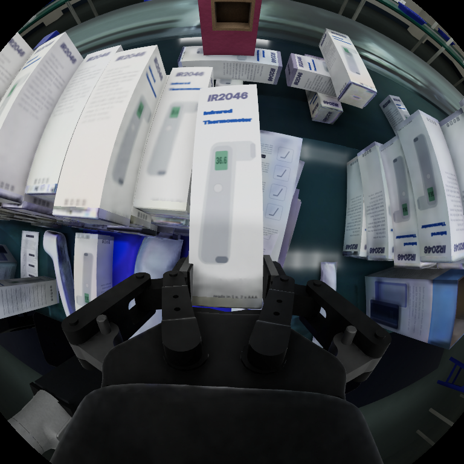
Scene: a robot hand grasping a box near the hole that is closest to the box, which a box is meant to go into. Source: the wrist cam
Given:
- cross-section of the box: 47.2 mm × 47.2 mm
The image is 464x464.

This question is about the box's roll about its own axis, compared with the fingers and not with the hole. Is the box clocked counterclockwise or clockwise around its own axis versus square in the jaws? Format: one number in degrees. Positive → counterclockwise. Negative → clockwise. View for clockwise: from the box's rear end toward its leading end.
+7
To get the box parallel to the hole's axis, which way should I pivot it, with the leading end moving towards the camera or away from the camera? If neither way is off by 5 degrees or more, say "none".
none
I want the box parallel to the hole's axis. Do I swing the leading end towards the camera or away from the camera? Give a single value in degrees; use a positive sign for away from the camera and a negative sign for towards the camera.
+1
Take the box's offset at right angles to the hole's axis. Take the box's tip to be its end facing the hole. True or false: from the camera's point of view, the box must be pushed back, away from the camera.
False
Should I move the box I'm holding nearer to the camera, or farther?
I should move it nearer.
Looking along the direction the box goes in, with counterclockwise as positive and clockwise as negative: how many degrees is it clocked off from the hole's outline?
8°
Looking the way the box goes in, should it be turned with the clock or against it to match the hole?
With it
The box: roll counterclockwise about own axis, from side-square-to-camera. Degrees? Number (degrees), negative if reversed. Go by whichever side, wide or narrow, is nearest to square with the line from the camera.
+7
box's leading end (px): (231, 102)
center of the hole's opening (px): (232, 15)
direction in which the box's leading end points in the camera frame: [0.01, -1.00, 0.08]
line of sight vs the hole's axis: 23 degrees
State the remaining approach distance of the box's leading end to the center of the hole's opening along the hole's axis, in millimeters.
Can't tell exactly from this far: probably 164 to 199 mm. A closer look would help.
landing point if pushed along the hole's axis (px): (233, 23)
